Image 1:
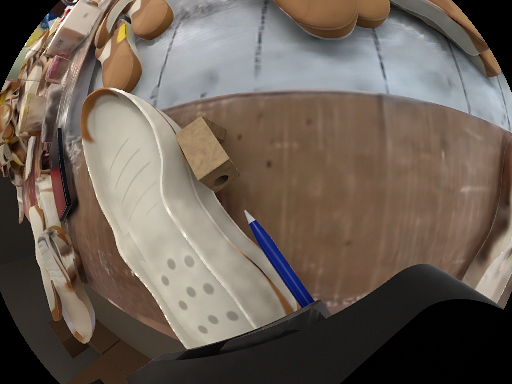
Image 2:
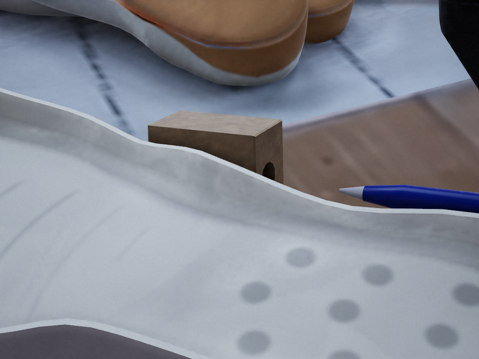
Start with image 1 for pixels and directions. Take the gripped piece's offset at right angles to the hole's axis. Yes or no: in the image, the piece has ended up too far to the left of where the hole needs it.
No
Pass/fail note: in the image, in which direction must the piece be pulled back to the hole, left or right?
Left
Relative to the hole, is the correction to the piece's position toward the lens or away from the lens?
Toward the lens
